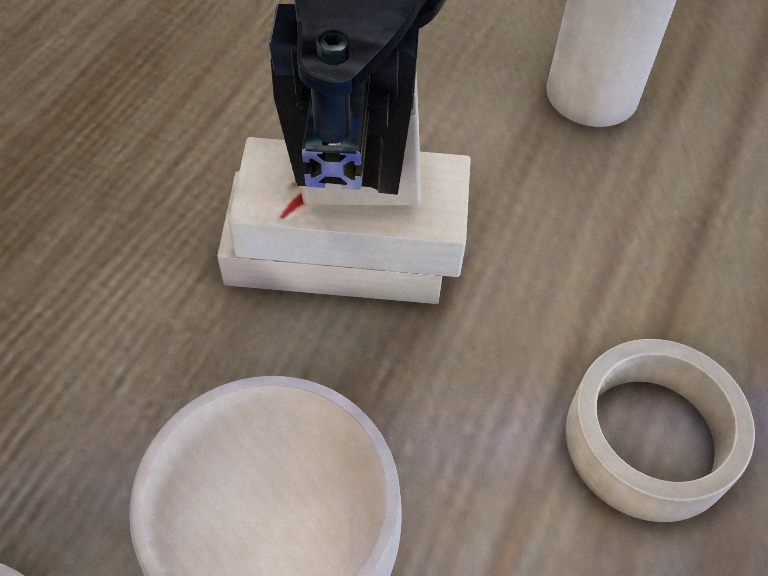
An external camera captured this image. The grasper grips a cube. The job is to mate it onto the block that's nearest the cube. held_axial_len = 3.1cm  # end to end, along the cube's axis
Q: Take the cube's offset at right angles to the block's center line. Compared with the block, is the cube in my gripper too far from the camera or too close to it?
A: It's too far from the camera.
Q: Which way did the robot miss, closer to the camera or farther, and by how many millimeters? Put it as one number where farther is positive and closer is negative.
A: +5.2 mm
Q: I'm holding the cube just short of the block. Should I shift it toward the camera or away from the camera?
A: I should shift it toward the camera.
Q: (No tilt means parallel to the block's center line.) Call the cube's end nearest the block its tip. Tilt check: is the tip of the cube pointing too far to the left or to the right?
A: right
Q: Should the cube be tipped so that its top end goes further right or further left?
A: right
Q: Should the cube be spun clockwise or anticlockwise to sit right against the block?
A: clockwise
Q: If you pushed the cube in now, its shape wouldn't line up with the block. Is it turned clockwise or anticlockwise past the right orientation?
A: It's turned anticlockwise past it.
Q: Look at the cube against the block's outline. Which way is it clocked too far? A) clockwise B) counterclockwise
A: B
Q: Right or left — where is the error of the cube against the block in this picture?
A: Right
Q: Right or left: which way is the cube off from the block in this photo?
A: It's off to the right.
